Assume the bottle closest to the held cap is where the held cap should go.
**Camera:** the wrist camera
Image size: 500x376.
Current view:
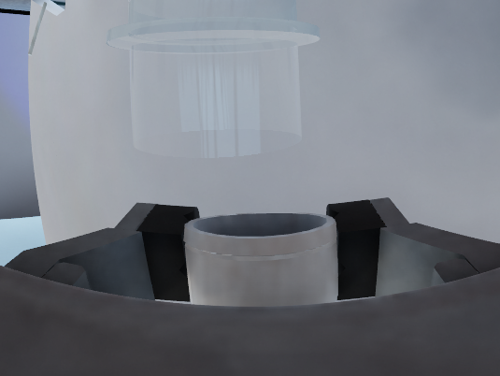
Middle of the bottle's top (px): (213, 47)
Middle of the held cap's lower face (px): (260, 222)
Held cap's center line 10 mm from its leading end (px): (262, 267)
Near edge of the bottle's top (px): (204, 34)
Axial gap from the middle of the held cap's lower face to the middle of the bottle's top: 35 mm
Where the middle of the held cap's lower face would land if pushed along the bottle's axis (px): (251, 53)
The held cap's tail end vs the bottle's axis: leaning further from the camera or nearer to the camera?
Nearer
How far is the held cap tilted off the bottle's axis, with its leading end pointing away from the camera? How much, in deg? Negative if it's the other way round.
12
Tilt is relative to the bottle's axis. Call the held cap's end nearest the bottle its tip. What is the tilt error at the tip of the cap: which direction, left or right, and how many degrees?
Right, 2°
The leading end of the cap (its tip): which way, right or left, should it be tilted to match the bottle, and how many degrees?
Left, 2°
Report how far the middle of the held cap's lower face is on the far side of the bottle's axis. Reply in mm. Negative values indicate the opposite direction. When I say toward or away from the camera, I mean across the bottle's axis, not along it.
16
